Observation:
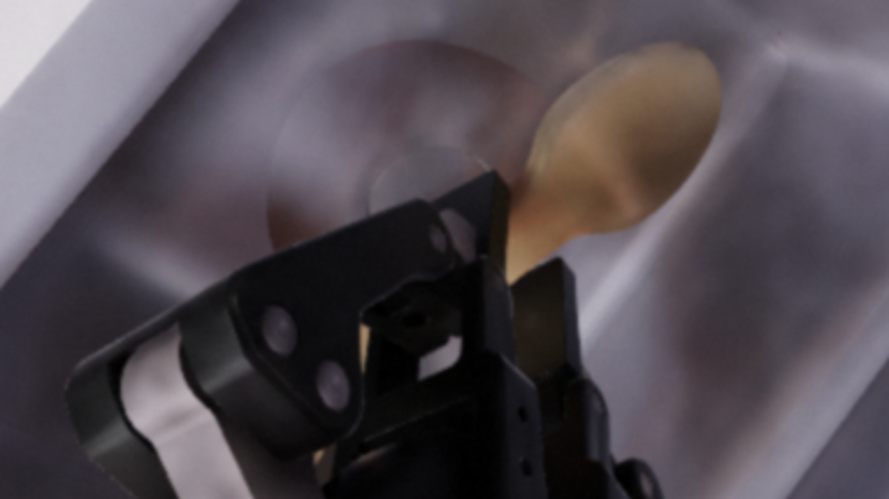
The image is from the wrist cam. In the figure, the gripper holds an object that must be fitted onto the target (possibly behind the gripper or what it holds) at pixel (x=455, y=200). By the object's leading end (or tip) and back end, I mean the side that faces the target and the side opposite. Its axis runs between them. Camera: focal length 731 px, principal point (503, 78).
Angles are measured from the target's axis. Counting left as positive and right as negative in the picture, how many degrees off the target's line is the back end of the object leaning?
1.5°
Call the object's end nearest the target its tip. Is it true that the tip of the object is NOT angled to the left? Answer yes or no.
yes
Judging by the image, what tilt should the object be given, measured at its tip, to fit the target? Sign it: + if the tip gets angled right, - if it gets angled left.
-1.5°
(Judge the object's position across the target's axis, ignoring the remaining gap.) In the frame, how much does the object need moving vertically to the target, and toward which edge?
4.4 mm, toward the top edge
